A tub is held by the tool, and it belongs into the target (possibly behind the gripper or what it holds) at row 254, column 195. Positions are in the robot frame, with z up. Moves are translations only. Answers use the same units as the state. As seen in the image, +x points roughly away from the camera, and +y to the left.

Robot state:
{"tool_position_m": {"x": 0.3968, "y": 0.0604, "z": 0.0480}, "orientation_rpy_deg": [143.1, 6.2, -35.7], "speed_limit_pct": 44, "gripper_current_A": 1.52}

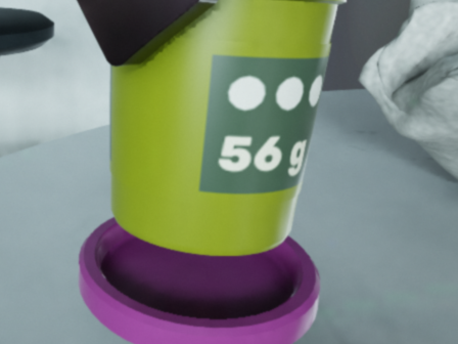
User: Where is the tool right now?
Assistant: {"x": 0.3968, "y": 0.0604, "z": 0.0480}
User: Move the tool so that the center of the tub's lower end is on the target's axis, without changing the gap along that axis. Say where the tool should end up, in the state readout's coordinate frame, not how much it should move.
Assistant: {"x": 0.3966, "y": 0.0605, "z": 0.0480}
